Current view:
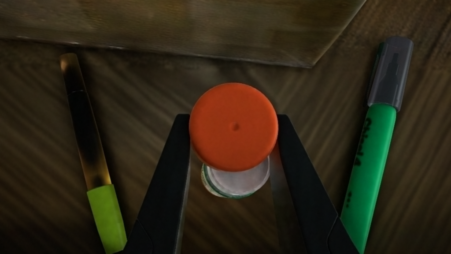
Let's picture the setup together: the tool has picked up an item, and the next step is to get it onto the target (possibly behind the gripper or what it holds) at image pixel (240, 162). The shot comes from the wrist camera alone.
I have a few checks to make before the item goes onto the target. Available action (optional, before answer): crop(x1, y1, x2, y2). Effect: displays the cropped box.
crop(120, 50, 290, 220)
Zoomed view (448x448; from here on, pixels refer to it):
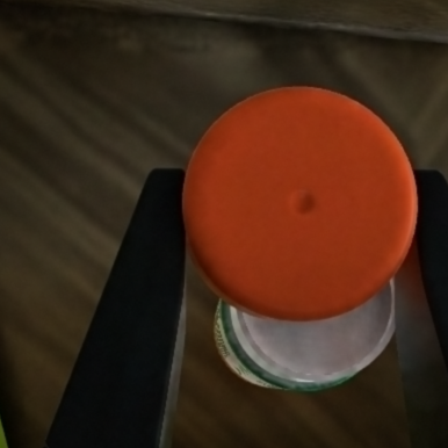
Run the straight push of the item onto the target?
Not yet. Tilt the item's tail end 3° toward the top of the picture, pivoting on its leading end. Shift the item 5.6 mm to the right and 8.9 mm toward the bottom of the picture. Then slide it straight on.
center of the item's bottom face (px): [285, 218]
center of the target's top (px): [318, 297]
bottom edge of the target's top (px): [318, 382]
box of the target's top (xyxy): [234, 214, 401, 381]
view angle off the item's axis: 6°
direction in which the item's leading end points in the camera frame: [-0.07, 0.09, 0.99]
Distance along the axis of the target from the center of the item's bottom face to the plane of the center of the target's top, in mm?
Hard to tell when looking along the axis: probably 5 to 21 mm. A side view would help.
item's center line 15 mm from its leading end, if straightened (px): [295, 200]
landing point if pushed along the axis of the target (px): [277, 232]
